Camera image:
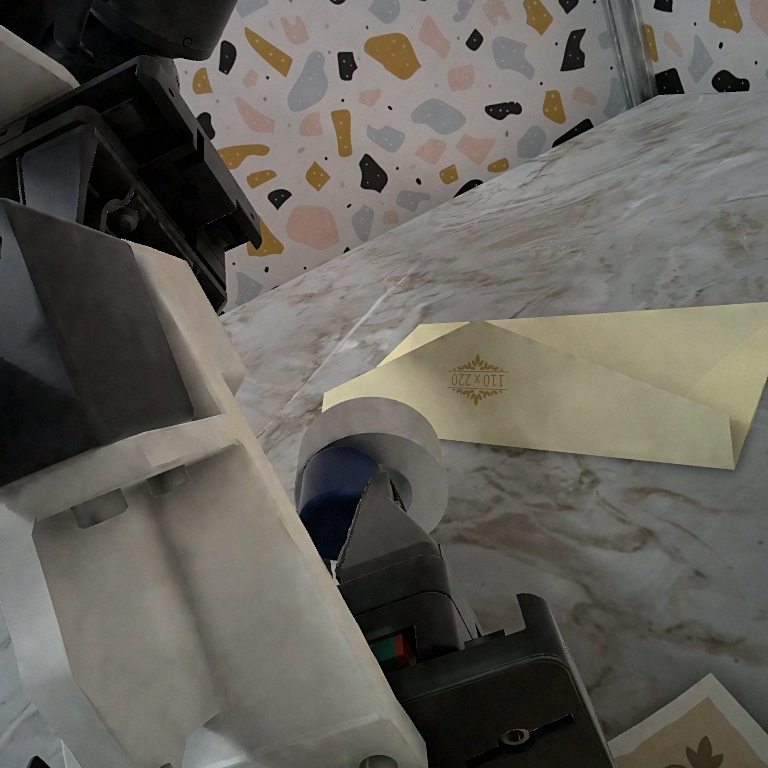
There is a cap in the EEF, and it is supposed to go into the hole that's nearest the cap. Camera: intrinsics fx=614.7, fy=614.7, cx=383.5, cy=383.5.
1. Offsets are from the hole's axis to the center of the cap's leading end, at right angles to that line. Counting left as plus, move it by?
-10 mm
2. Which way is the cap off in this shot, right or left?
It's off to the left.
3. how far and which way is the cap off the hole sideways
10 mm left
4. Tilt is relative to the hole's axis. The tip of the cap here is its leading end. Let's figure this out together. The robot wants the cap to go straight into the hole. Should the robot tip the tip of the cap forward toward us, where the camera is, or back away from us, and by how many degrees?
Forward toward us, 2 degrees.
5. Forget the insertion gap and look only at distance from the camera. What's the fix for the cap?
Move it away from the camera.
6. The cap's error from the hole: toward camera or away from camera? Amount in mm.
Toward camera, 8 mm.
